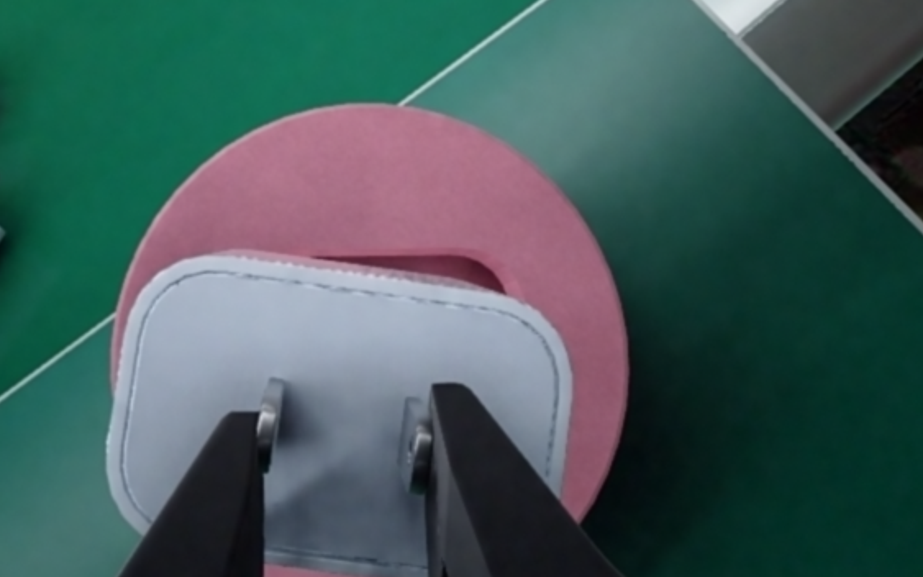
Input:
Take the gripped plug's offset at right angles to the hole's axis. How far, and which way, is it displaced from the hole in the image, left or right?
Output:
5.4 mm left
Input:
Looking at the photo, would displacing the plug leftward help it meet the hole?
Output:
No
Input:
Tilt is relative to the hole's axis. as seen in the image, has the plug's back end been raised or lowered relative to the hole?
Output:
it's been lowered.
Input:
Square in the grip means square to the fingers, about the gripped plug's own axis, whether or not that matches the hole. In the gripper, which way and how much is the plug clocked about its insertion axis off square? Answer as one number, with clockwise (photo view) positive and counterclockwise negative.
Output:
8.1°
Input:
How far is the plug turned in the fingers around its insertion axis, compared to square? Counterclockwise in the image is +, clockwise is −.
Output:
-8.1°
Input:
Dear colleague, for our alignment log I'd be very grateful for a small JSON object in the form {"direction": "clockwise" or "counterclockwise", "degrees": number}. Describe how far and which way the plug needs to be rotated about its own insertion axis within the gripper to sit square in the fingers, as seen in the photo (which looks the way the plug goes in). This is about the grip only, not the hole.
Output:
{"direction": "counterclockwise", "degrees": 8.1}
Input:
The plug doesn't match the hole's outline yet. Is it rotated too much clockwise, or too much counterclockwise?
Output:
It's rotated too much clockwise.
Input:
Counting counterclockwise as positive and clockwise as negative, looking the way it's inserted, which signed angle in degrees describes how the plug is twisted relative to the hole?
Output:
-8.7°
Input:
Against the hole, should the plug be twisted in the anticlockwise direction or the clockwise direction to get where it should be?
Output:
anticlockwise
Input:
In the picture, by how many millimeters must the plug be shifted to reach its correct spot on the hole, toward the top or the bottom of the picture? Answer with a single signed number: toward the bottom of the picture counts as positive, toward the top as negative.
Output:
-1.3 mm
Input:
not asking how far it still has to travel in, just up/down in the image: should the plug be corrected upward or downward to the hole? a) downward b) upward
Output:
b
